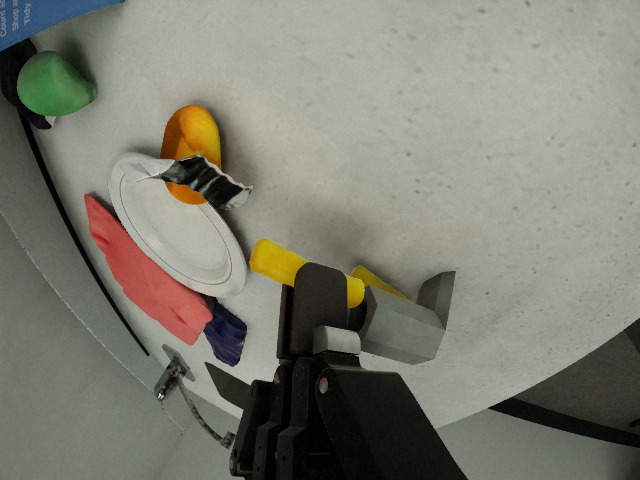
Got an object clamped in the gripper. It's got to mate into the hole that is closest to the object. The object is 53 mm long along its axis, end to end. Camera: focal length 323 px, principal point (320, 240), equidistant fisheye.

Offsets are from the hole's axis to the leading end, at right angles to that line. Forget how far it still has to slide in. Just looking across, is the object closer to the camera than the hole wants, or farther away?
closer
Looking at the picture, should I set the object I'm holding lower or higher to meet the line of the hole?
lower
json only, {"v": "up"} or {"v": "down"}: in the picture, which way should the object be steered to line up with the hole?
{"v": "down"}
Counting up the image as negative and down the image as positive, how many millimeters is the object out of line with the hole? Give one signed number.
-9.2 mm
